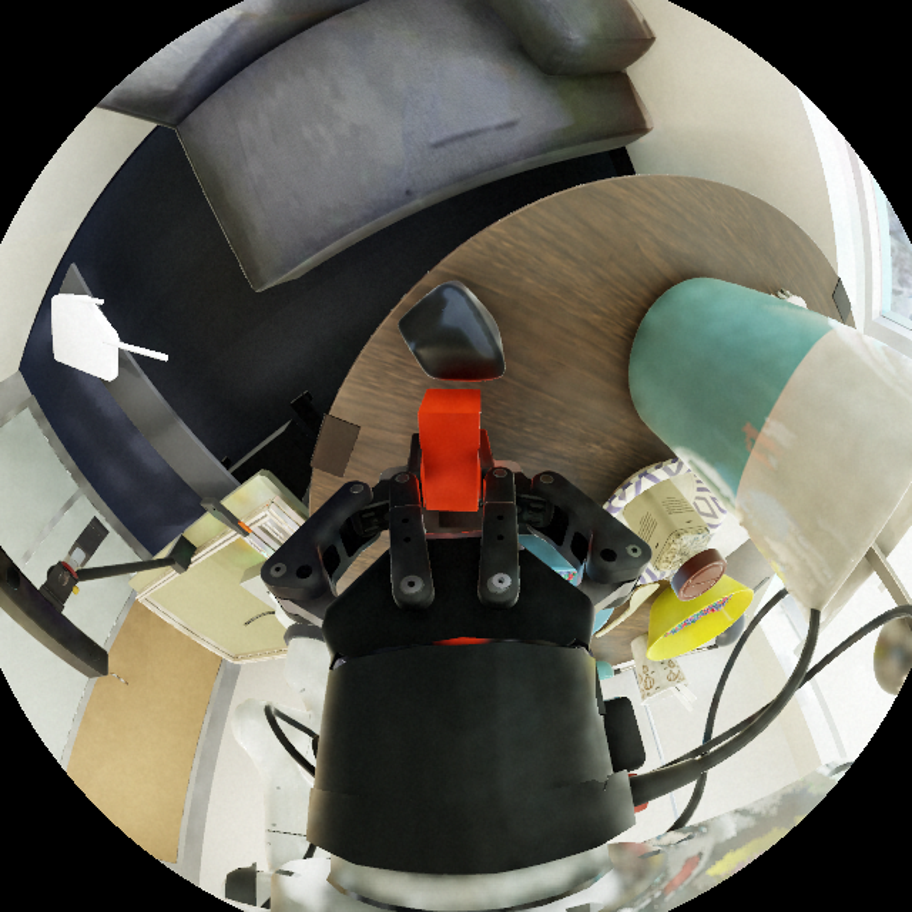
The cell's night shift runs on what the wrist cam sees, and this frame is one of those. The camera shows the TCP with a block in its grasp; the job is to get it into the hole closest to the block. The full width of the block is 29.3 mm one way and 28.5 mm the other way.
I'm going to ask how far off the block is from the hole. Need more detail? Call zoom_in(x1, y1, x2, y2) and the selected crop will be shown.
zoom_in(380, 360, 560, 540)
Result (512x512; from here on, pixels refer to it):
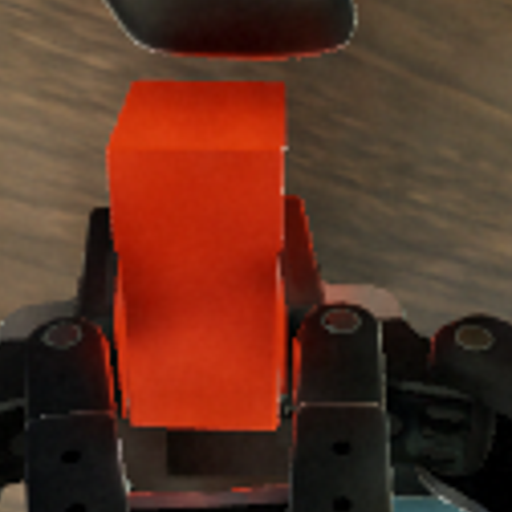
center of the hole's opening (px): x=237, y=425
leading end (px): x=208, y=382
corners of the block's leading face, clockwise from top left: x=148, y=336, x=280, y=340, x=277, y=433, x=129, y=427
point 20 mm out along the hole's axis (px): x=242, y=349
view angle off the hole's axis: 48°
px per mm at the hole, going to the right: 4.8
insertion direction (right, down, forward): [-0.04, 0.83, 0.55]
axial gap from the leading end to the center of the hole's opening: 10.7 mm
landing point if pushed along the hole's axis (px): x=207, y=421
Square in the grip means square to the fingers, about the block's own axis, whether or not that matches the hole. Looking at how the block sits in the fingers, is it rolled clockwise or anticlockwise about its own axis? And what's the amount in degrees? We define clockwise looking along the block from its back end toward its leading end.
clockwise, 7°
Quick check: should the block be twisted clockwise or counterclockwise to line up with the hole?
counterclockwise
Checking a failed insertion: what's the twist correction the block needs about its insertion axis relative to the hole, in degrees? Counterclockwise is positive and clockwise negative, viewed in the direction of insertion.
7°
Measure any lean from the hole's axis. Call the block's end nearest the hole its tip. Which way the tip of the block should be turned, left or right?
It should be turned to the left.
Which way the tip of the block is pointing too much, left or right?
It points too much to the right.
